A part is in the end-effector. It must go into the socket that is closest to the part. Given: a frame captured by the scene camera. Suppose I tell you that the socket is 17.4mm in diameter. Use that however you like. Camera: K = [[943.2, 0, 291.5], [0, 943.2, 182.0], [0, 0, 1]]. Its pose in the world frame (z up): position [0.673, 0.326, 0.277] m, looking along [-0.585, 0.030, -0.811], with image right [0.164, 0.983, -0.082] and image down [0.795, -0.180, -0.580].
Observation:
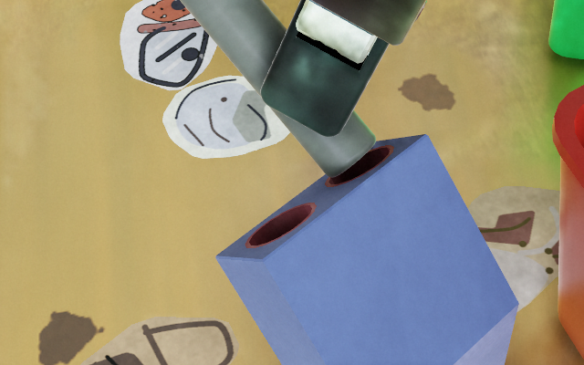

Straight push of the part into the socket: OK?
Not yet. Swing the part's tail end 10° right and 8° to the near side, pivoting on its leading end. Then guide it straight in.

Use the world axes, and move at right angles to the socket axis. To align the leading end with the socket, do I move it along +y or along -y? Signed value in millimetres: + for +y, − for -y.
0.3

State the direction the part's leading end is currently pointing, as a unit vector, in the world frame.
[0.67, 0.50, -0.55]

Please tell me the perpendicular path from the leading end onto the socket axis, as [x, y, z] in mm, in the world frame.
[-0.2, 0.3, -0.1]

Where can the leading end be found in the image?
(354, 160)

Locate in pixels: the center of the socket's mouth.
(359, 165)

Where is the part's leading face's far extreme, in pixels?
(353, 157)

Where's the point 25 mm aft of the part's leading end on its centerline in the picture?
(291, 84)

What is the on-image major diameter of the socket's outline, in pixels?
70

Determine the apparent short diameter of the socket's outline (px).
17

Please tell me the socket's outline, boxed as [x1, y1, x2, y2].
[328, 147, 390, 184]

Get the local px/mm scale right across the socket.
4.0

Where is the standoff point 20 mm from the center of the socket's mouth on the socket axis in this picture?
(320, 97)

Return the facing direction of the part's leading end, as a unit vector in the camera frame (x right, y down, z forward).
[0.64, 0.76, 0.07]

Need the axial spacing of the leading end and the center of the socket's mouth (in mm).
1.8

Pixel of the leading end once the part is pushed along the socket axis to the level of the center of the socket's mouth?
(358, 166)

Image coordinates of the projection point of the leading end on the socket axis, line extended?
(355, 159)
